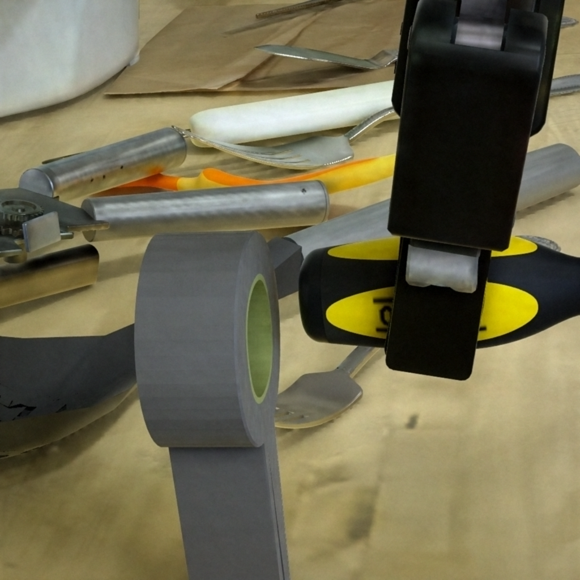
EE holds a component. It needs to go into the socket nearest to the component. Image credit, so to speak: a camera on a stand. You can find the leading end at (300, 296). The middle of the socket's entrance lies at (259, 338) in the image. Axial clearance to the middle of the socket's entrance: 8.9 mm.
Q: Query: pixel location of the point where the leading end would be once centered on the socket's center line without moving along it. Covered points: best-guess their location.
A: (295, 338)
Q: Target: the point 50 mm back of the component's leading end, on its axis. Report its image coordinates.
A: (500, 288)
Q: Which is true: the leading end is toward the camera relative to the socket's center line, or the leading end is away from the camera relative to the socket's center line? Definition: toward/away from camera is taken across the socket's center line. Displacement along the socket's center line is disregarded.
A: away
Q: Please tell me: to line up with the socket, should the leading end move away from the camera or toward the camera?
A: toward
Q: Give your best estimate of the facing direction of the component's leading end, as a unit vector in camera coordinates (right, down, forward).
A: [-0.98, 0.04, 0.19]
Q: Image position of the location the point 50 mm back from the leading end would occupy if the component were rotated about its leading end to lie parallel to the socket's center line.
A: (500, 292)
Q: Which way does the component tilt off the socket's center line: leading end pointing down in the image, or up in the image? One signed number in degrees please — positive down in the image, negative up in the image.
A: 1
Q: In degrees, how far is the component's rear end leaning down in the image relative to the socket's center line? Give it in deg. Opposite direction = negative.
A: -1
